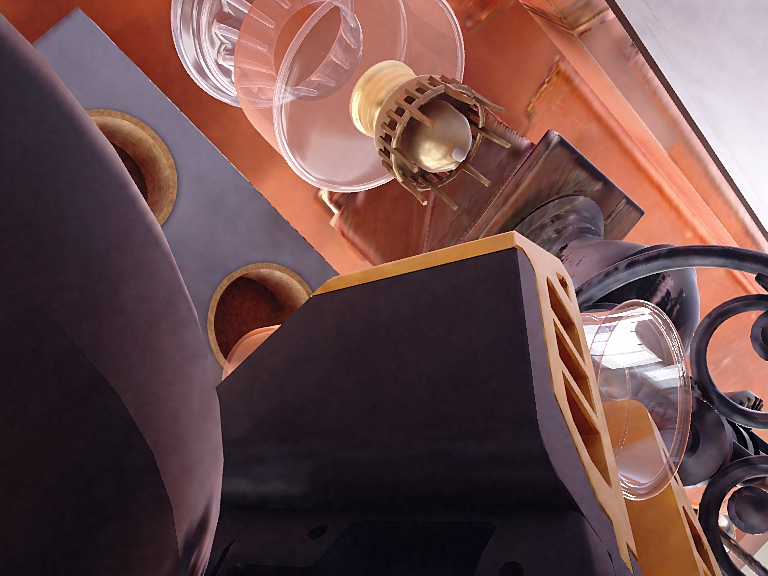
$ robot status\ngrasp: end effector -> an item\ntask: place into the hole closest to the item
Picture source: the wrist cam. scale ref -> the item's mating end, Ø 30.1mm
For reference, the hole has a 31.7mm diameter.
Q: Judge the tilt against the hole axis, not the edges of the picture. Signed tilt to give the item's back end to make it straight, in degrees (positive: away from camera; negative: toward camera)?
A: -9.1°
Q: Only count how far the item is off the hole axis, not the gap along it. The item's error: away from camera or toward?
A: Toward the camera.
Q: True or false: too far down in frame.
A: True
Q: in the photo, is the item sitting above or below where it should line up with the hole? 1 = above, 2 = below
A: 2
